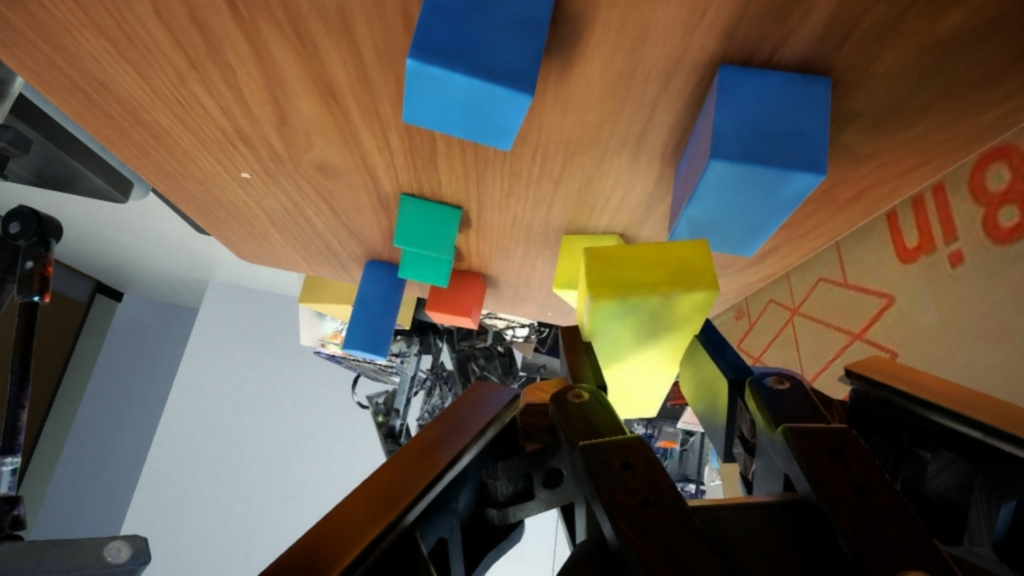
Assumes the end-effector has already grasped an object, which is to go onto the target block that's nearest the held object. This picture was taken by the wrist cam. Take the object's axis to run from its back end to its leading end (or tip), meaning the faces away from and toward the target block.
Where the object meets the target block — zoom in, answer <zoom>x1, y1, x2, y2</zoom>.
<zoom>380, 20, 920, 560</zoom>
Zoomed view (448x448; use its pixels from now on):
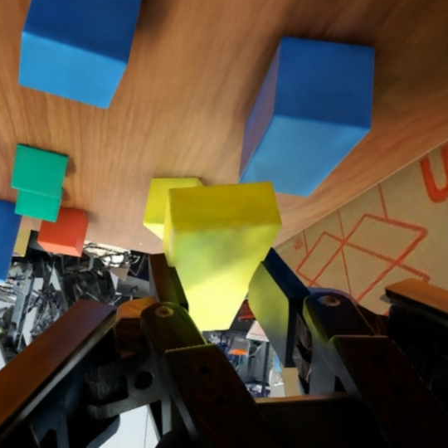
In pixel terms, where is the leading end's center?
(201, 253)
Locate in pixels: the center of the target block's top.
(293, 163)
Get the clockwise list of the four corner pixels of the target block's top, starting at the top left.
(272, 115), (373, 130), (308, 198), (235, 186)
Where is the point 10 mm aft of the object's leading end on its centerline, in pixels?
(205, 279)
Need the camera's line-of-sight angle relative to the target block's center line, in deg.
65°
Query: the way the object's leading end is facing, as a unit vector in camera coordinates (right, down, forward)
[-0.06, -0.87, 0.49]
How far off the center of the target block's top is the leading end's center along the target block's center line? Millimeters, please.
35.6 mm
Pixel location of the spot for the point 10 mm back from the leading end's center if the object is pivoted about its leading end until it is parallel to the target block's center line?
(197, 281)
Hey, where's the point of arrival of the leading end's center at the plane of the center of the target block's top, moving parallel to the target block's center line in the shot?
(215, 162)
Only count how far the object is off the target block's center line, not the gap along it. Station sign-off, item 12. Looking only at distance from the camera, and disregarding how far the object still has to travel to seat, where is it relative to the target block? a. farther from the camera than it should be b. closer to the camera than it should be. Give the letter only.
a
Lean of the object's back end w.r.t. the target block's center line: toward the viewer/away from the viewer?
Toward
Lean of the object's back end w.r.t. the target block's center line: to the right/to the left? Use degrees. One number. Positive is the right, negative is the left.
16
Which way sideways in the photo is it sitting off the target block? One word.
left
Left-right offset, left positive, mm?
27.1 mm
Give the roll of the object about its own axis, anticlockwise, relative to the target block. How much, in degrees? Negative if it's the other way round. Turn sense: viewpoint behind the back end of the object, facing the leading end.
0
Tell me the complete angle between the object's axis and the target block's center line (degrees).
19°
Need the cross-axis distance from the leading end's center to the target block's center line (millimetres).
27.7 mm
